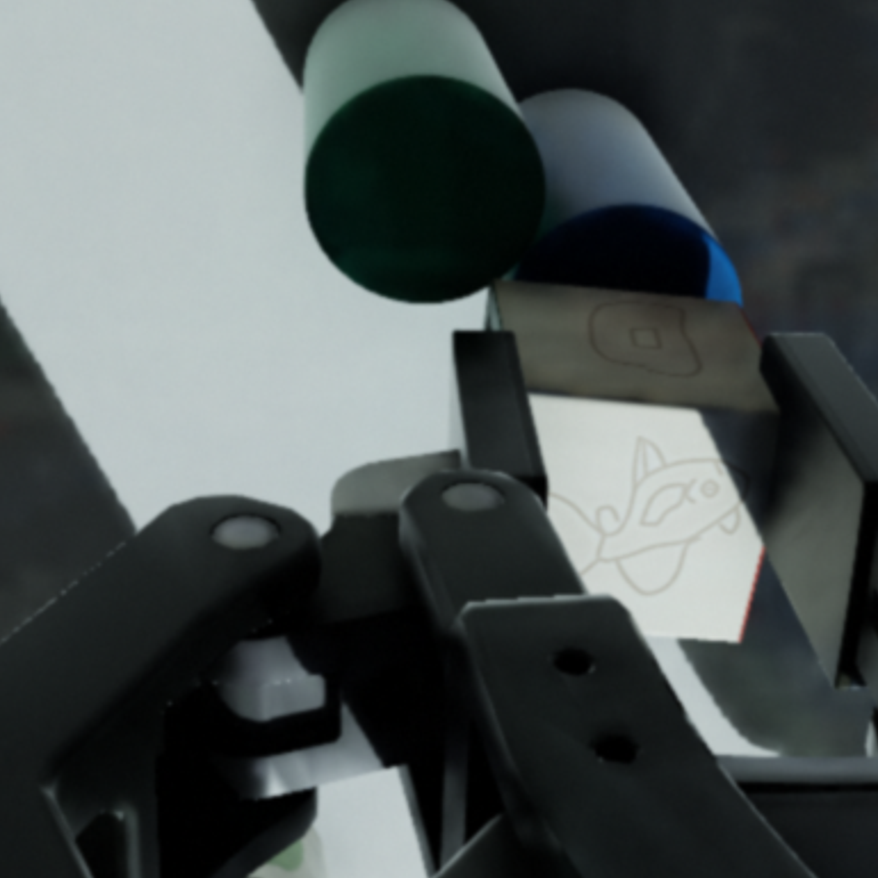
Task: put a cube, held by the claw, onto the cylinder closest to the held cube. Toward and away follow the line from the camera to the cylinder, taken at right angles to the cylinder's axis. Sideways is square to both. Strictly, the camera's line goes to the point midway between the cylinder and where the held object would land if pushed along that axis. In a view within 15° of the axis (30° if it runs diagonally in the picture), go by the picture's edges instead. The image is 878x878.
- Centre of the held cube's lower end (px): (593, 396)
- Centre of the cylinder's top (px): (624, 320)
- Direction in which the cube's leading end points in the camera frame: [-0.02, -0.45, 0.89]
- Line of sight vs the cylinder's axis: 24°
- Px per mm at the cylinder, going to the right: 8.1
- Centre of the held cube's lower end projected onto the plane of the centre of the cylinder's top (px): (590, 388)
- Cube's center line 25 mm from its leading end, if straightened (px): (628, 489)
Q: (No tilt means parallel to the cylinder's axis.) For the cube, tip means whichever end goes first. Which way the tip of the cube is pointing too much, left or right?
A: It points too much to the right.
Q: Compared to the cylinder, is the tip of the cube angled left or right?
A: Right.
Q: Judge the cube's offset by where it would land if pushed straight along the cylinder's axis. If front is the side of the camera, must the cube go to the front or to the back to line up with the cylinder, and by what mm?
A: To the front, 7.0 mm.
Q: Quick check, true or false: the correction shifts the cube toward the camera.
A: True
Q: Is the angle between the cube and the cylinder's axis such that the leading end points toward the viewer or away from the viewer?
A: Toward
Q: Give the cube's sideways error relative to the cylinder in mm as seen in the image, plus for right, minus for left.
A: -7.0 mm
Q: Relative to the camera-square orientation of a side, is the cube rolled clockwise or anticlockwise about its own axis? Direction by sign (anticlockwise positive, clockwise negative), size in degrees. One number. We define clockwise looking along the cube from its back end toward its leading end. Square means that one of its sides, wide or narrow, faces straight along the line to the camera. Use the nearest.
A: -25
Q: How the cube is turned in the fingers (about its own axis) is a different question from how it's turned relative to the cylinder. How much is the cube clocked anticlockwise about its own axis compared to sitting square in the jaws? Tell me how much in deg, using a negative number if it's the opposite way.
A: -5
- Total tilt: 4°
